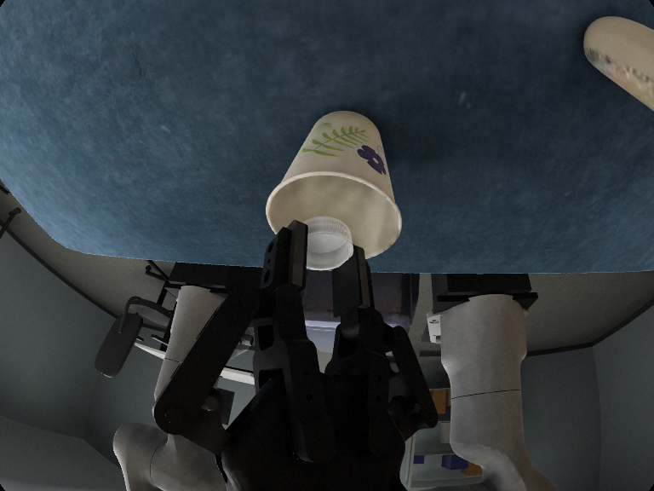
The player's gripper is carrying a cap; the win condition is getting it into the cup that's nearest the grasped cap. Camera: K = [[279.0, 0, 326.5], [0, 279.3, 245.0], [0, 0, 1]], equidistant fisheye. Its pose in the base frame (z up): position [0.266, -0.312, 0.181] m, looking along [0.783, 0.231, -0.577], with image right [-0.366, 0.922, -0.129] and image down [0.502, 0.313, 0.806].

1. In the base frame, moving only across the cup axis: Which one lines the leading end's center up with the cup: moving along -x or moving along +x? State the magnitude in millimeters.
-x, 7.0 mm

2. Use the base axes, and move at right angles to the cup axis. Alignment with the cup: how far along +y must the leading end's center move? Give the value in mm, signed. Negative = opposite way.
+3.2

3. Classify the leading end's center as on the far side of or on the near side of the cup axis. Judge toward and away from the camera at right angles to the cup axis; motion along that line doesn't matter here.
Far side

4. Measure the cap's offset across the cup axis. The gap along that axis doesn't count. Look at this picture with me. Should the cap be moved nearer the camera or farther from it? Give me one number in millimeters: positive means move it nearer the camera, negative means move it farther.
+5.9 mm

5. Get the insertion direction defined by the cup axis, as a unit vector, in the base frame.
[0.00, 0.00, -1.00]

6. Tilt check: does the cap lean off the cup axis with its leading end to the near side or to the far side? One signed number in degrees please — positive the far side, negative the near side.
+5

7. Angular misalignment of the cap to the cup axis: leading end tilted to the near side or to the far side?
Far side

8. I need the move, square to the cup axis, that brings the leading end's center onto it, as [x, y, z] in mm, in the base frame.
[-7.0, 3.2, 0.0]

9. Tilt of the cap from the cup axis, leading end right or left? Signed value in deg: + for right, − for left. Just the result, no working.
-10

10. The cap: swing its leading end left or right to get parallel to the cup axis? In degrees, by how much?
Right, 10°
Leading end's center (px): [321, 234]
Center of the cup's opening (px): [332, 225]
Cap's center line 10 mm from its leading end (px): [322, 248]
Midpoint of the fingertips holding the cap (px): [320, 252]
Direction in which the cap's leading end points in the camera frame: [-0.06, -0.77, 0.64]
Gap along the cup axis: 3.0 mm
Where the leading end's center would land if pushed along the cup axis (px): [322, 230]
